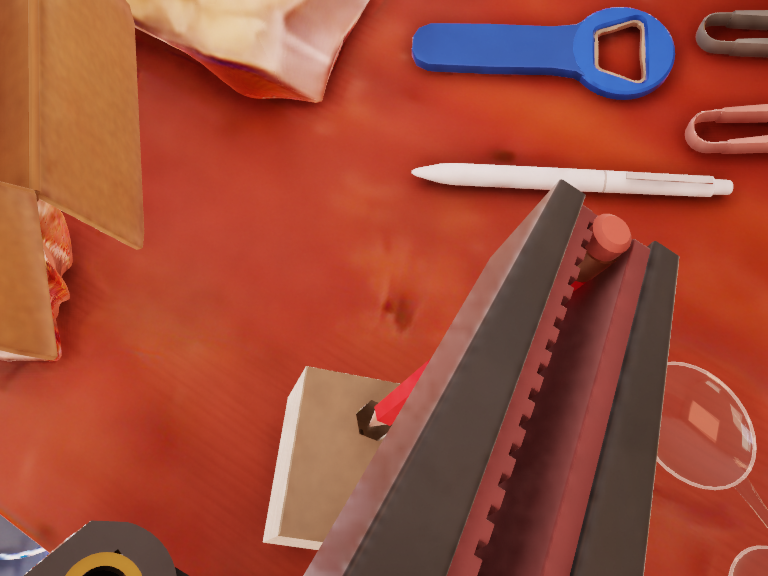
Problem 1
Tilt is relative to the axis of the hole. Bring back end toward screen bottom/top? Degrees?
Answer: Toward screen bottom, 2.0°
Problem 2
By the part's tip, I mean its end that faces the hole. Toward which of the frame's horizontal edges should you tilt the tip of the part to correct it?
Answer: Toward the top edge
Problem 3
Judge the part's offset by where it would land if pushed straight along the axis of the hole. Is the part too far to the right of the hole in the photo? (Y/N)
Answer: N
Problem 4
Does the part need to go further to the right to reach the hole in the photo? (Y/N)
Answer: Y
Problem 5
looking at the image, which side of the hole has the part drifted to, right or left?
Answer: left
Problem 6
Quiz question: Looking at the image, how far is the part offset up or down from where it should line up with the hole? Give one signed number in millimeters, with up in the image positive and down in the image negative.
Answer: -3 mm
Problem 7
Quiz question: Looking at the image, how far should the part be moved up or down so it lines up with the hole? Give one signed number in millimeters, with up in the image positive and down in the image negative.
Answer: +3 mm
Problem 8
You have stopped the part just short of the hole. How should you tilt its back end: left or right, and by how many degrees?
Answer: Left, 2.6°
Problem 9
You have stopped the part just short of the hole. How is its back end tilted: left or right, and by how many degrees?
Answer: Right, 2.6°
